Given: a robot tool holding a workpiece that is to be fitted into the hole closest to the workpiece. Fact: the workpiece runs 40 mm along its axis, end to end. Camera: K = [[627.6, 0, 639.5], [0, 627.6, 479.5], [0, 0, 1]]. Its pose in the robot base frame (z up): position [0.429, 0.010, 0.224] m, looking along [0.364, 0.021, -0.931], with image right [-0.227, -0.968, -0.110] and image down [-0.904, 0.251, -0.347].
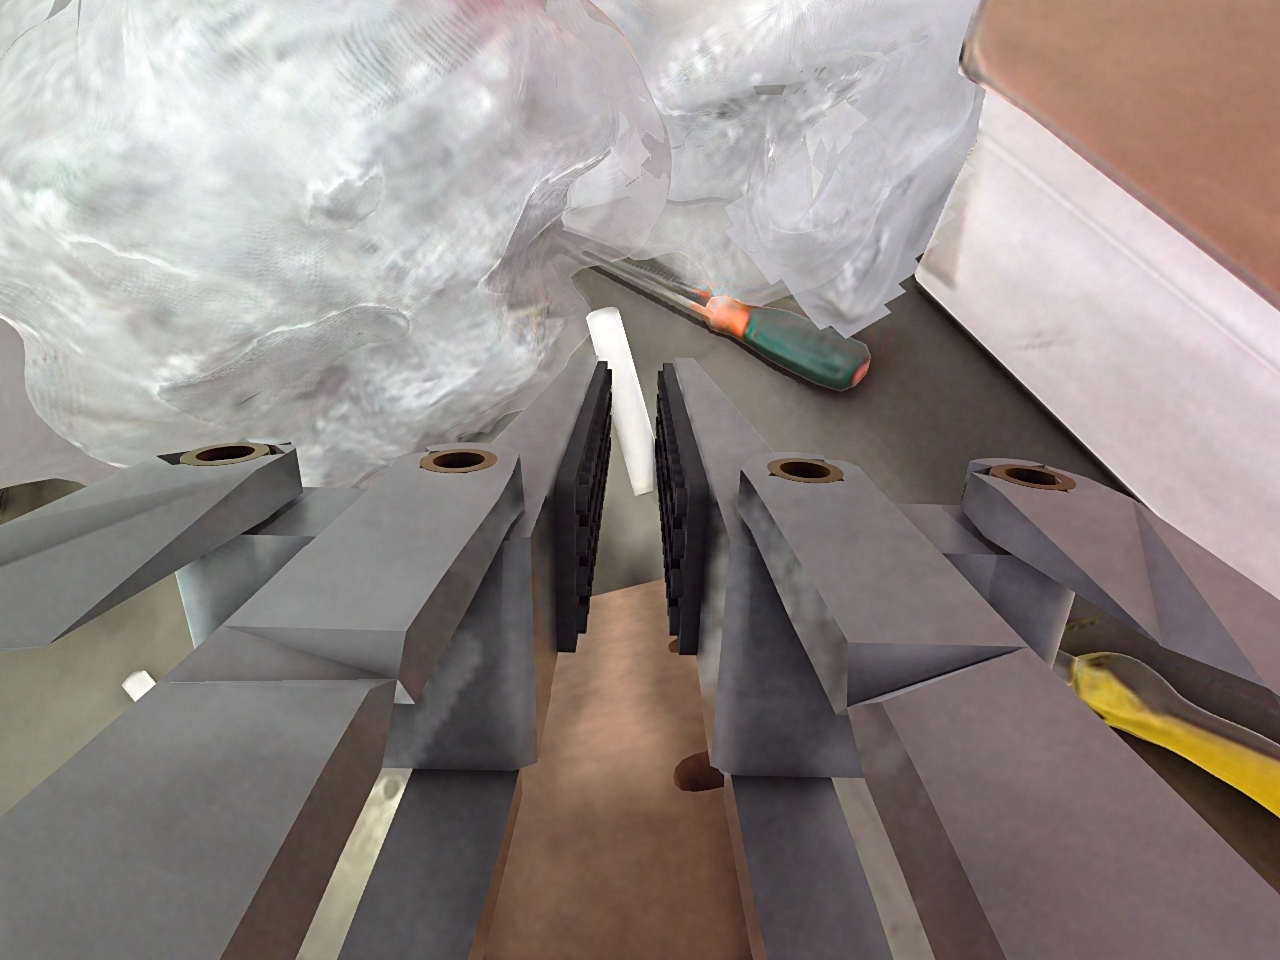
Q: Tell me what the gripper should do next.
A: Tilt the workpiece's tail end 8.0° toward the camera, pivoting on its leading end. Move the workpiece 4 mm away from the camera. Then push it straight in.

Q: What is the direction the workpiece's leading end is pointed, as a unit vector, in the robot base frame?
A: [-0.95, -0.01, -0.31]

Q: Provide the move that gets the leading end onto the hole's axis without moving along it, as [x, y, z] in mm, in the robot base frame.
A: [1.7, -0.1, -3.4]

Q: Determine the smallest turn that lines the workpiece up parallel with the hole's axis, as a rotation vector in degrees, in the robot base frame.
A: [0, -8, -1]

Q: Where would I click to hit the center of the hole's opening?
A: (690, 642)

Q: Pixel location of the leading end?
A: (651, 492)

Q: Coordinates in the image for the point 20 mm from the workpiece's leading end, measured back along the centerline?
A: (626, 402)

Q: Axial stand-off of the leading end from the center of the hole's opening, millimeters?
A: 35 mm

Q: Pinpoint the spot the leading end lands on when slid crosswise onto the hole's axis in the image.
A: (651, 490)

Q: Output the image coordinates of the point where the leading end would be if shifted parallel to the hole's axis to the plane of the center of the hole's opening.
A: (691, 648)
